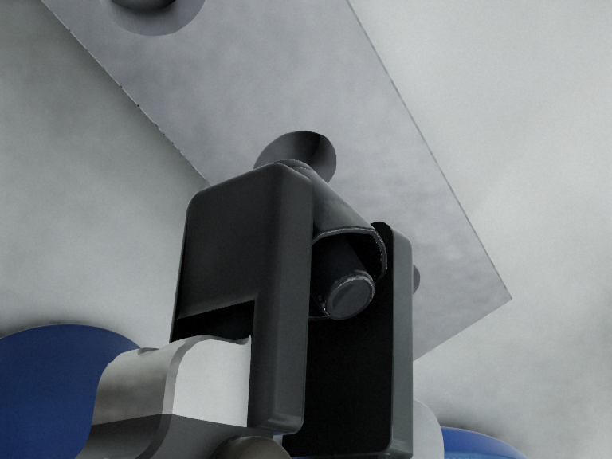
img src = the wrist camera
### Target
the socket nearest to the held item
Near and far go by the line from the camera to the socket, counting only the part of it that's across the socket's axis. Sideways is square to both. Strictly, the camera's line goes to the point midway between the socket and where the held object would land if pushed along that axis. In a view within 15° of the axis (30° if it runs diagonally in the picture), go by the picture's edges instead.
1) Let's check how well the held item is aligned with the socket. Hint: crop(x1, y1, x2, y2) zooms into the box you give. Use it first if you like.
crop(0, 0, 370, 370)
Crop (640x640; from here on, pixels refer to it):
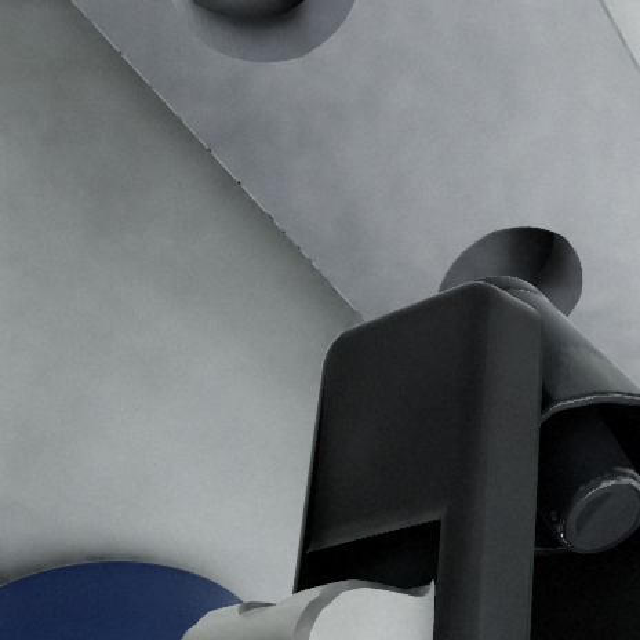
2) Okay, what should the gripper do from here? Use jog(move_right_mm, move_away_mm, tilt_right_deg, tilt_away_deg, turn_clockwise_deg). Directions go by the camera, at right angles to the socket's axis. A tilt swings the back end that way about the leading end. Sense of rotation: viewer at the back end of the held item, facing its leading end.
jog(5.0, 12.0, -5, -1, 0)
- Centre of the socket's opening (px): (511, 292)
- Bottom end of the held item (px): (482, 337)
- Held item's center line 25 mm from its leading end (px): (589, 494)
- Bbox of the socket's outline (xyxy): [438, 226, 582, 353]
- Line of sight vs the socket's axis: 39°
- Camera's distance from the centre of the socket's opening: 15.0 cm
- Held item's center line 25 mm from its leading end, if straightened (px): (565, 506)
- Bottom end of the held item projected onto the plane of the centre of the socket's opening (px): (434, 238)
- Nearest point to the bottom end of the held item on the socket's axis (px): (565, 391)
